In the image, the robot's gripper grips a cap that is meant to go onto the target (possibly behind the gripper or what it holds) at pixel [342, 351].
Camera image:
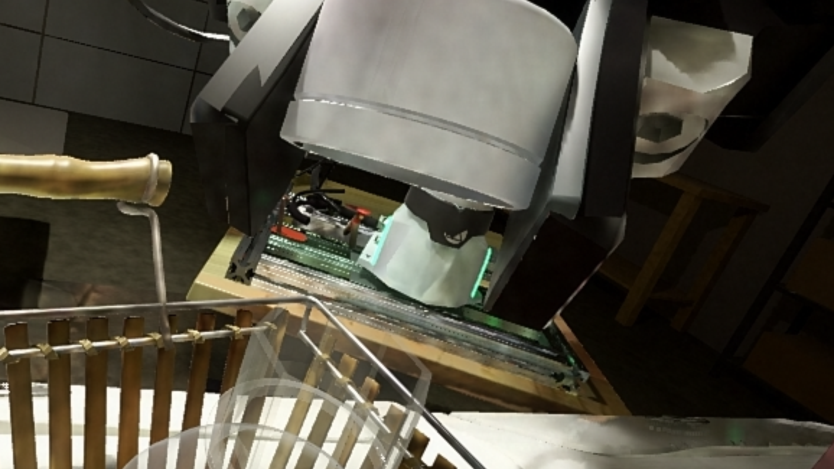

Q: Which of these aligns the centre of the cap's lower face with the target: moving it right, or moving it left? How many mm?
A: Right, 1.4 mm

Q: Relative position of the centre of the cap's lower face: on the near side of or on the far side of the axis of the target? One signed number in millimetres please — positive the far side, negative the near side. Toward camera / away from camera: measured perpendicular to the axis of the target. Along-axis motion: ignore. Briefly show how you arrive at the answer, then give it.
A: Leading end at x=396, y=174, target at x=342, y=351
Gap along the axis ≈ 27.2 mm
Pushed straight on, it lands at x=329, y=356
Its miss has a component of 10.3 px to the near side
Scale that way ≈ 3.73 px/mm
Offset = 10.3 / 3.73 = 2.8 mm
Final answer: -2.8

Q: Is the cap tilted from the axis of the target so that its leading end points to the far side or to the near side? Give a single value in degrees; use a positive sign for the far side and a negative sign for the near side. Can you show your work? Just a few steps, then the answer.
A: If it were straight, the cap would be seen about 78° from end-on
It's seen about 93° from end-on
Its top leans 93 - 78 = 15° to the far side, so its leading end points to the near side
Final answer: -15
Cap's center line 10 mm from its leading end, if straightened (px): x=425, y=95
